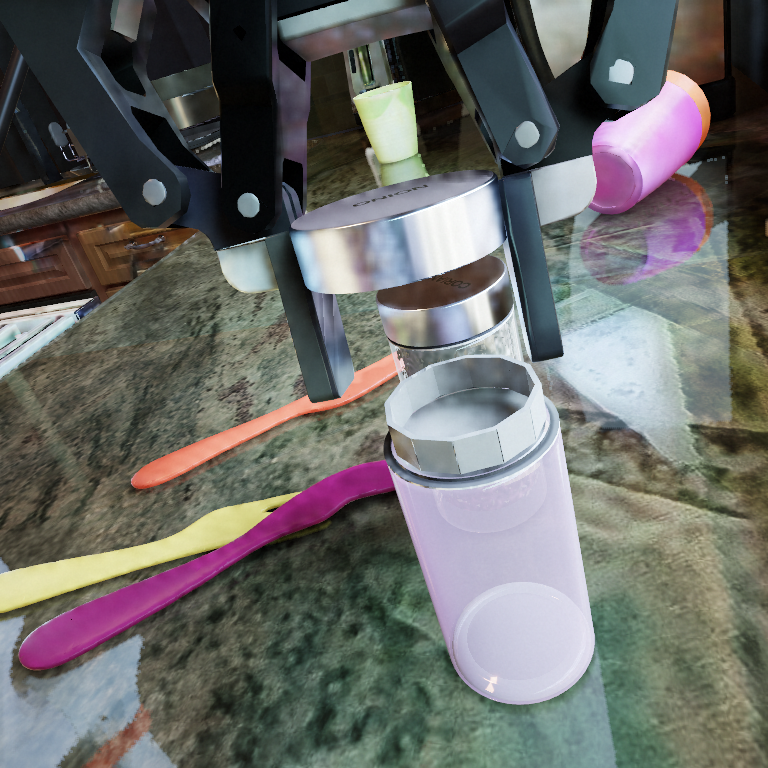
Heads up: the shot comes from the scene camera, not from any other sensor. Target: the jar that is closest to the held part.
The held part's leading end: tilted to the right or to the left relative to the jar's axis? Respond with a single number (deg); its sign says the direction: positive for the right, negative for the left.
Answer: -1
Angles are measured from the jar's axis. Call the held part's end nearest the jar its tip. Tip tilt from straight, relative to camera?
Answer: 6° toward the camera.
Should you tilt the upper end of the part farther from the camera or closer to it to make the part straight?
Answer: closer
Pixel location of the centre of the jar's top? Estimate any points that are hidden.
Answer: [459, 393]
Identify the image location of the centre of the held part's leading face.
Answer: [404, 257]
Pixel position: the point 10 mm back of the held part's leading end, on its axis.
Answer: [393, 210]
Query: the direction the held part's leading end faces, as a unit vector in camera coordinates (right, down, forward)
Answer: [0.24, 0.89, 0.39]
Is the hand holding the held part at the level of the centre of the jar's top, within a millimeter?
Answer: no
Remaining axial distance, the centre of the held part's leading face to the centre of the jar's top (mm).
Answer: 36.2 mm
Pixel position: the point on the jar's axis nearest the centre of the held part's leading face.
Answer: [424, 250]
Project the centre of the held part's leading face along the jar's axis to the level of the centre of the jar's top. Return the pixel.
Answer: [442, 399]
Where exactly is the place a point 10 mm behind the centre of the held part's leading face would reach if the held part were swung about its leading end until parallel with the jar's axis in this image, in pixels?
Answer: [392, 211]
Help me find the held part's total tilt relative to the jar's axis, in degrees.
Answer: 6
